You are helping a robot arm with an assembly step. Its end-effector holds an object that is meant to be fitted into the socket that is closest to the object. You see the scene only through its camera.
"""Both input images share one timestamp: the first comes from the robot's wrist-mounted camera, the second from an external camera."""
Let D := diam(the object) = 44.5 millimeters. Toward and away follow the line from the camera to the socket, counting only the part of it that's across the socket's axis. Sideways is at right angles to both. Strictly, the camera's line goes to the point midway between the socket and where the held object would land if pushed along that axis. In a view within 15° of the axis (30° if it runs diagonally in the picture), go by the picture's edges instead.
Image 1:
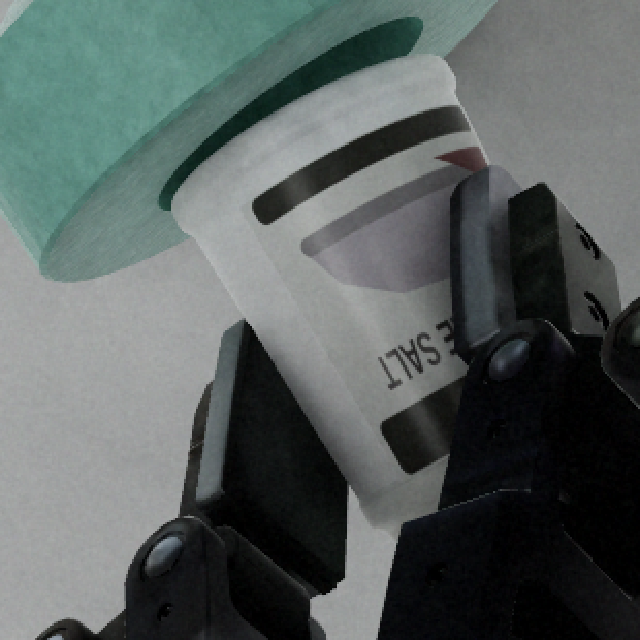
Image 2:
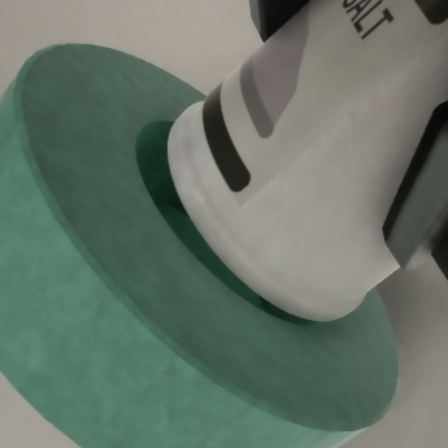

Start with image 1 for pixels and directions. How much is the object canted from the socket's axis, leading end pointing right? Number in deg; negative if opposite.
6
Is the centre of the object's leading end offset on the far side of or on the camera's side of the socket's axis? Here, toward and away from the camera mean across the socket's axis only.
Far side
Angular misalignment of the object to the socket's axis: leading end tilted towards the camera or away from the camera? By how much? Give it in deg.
1° away
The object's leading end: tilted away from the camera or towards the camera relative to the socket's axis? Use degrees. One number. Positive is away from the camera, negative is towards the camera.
1
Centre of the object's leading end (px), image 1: (307, 132)
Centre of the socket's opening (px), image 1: (293, 116)
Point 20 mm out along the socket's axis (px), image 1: (375, 232)
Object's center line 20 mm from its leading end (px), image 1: (374, 255)
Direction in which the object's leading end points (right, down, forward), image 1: [-0.48, -0.87, 0.14]
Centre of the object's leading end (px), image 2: (268, 215)
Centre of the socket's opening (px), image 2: (246, 219)
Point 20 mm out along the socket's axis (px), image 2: (329, 139)
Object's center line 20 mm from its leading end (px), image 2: (354, 145)
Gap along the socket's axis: 2.4 mm
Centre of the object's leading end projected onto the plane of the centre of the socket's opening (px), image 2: (259, 223)
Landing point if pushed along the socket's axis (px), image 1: (297, 118)
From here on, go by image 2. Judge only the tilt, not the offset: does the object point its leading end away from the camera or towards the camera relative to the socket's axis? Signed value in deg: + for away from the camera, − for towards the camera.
5
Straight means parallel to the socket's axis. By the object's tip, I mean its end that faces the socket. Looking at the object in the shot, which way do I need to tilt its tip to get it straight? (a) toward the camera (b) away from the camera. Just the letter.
a
